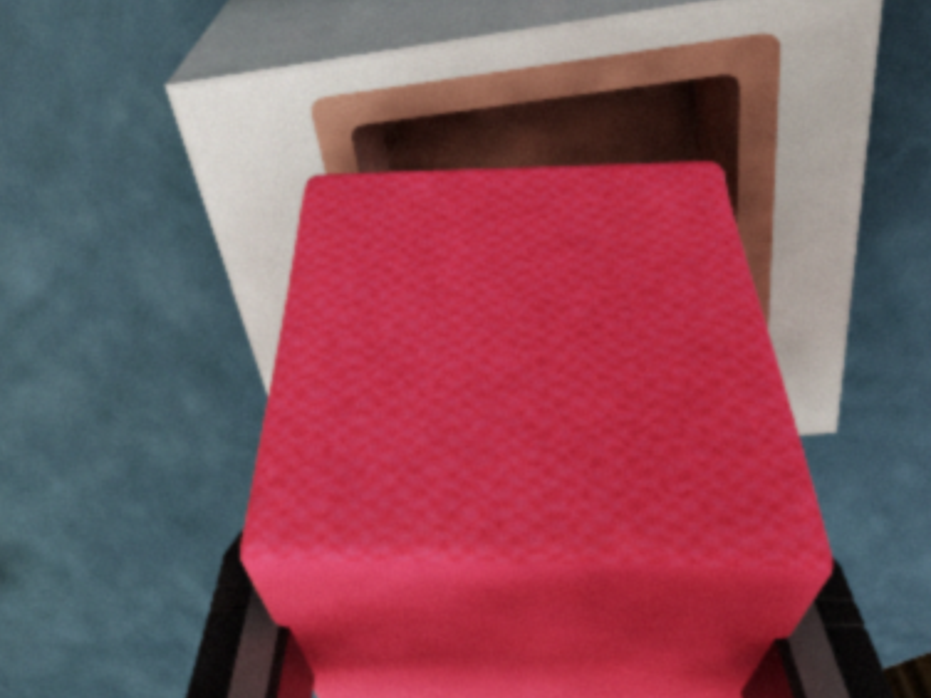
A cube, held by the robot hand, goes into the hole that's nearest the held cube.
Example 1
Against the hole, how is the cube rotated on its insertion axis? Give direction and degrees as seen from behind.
Clockwise 6°
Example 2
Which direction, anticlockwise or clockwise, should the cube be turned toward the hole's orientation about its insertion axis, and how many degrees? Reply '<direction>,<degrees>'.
anticlockwise,6
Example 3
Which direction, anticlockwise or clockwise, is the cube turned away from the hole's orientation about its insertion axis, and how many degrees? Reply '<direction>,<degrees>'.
clockwise,6
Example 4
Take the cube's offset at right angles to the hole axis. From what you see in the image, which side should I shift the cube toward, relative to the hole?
The right
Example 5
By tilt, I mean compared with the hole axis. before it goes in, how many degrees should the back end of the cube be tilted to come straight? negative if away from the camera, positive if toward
+16°
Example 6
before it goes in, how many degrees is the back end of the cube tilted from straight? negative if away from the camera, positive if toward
-16°
